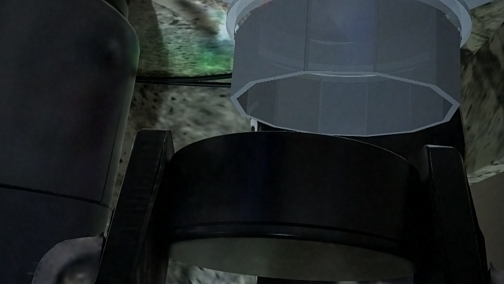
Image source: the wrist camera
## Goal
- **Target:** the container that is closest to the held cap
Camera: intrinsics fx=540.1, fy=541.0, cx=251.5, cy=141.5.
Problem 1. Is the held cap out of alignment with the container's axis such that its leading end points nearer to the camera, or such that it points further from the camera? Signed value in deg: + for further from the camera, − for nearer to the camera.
+8
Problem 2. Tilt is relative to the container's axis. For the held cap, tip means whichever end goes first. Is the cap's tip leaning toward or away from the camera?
It's leaning away from the camera.
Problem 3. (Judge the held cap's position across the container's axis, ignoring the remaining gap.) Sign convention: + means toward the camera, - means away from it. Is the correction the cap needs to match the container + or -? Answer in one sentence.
The correction is +.
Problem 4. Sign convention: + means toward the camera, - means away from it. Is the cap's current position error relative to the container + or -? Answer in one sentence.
The error is -.
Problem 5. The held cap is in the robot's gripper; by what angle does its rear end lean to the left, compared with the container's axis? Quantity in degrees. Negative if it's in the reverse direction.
-1
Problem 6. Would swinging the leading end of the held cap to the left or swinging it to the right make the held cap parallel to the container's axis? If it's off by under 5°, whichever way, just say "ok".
ok
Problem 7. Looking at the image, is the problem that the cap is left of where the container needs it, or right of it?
It's left of it.
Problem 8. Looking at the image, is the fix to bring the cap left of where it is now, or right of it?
The fix is to bring it right.
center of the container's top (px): (341, 109)
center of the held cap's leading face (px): (293, 177)
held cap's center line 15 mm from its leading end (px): (289, 244)
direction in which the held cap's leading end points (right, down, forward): [0.08, -0.93, 0.35]
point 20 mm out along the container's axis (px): (337, 199)
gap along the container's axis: 15 mm
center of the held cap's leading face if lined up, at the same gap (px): (338, 178)
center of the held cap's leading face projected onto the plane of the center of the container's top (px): (297, 110)
